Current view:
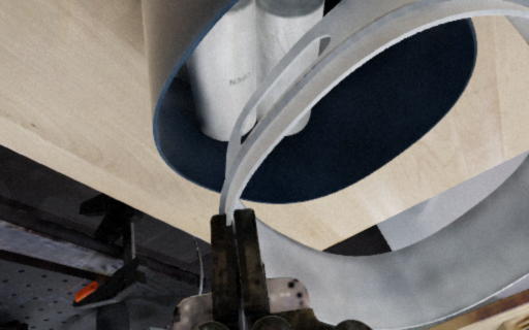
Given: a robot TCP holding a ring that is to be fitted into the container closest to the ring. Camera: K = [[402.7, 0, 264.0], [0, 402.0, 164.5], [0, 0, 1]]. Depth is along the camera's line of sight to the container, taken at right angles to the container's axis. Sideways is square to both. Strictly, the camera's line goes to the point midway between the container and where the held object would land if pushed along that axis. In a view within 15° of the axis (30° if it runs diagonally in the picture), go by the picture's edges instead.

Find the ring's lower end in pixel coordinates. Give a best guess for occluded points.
(387, 150)
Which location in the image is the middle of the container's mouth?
(320, 111)
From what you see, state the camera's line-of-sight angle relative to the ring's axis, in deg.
42
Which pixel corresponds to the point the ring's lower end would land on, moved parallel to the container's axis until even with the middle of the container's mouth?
(365, 112)
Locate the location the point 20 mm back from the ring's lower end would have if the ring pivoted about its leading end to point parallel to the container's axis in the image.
(409, 188)
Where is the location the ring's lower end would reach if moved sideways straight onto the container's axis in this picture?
(339, 152)
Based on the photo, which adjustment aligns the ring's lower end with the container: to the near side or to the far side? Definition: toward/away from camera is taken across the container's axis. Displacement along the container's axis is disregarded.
Near side
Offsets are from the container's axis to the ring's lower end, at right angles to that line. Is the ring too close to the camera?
No.
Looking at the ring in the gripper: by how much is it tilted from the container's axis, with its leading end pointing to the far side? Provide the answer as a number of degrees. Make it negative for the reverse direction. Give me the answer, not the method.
17
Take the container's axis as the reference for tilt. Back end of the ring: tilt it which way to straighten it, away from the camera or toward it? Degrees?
Away from the camera, 17°
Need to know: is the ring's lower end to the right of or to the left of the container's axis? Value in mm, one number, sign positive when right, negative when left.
17.2
